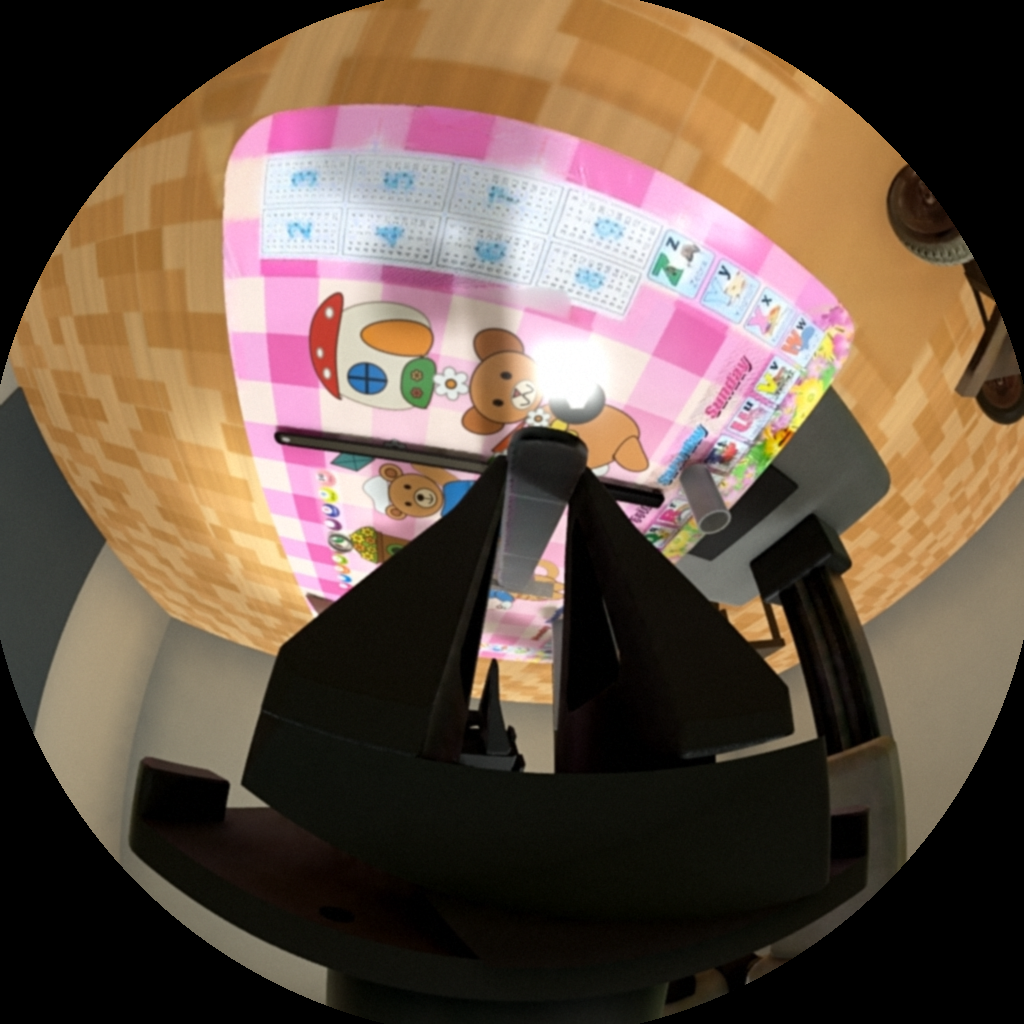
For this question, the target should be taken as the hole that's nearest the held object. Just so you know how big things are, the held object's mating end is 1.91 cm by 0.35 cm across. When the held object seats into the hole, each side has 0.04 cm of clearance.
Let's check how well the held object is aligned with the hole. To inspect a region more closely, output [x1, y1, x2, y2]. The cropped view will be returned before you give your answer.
[460, 530, 570, 640]
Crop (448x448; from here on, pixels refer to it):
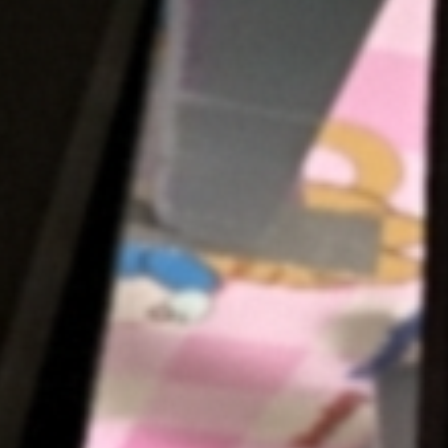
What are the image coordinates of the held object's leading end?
(208, 227)
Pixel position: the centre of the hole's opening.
(182, 219)
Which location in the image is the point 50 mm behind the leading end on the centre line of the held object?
(227, 160)
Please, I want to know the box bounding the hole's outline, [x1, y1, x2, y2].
[123, 198, 240, 240]
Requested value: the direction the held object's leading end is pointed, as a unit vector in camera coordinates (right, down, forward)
[-0.05, 0.38, 0.92]
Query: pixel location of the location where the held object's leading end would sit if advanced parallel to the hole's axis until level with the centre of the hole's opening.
(206, 227)
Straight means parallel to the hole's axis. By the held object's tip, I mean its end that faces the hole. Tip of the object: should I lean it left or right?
Left.
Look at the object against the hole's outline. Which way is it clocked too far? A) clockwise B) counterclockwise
A
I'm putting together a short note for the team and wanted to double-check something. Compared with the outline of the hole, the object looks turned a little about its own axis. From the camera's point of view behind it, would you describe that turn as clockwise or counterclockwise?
Clockwise
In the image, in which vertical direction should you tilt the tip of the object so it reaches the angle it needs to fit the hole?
Up
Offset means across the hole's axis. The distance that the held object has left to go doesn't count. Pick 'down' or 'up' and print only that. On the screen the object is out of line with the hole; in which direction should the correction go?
up
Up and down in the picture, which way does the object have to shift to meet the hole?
Up
